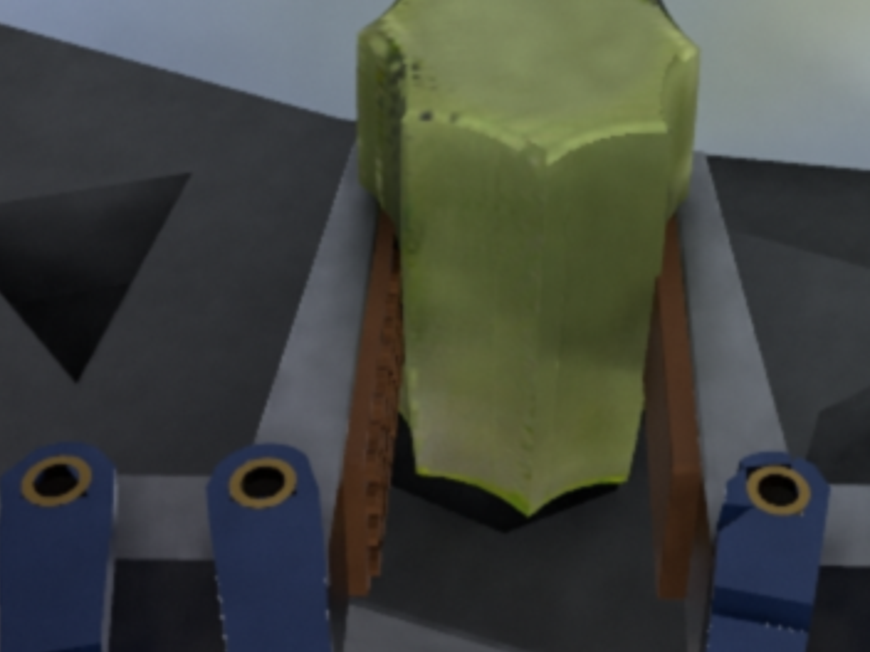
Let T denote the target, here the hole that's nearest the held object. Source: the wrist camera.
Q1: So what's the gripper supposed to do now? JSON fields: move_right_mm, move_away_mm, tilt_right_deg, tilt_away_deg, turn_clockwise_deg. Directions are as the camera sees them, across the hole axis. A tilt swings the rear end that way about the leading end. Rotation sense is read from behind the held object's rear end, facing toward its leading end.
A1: {"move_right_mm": -3.4, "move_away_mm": 4.3, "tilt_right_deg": 1, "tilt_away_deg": -9, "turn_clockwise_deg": 0}

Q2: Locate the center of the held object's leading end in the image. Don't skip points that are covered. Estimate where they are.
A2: [524, 397]

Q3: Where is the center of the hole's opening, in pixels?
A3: [501, 379]

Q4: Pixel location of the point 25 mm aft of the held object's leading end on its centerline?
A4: [528, 286]

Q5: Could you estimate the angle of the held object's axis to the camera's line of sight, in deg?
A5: 34.7

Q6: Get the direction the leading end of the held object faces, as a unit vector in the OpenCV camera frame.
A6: [-0.08, 0.72, 0.69]

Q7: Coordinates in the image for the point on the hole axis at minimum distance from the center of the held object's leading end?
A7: [502, 369]

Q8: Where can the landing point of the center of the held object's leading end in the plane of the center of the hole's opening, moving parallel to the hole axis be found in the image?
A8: [523, 407]
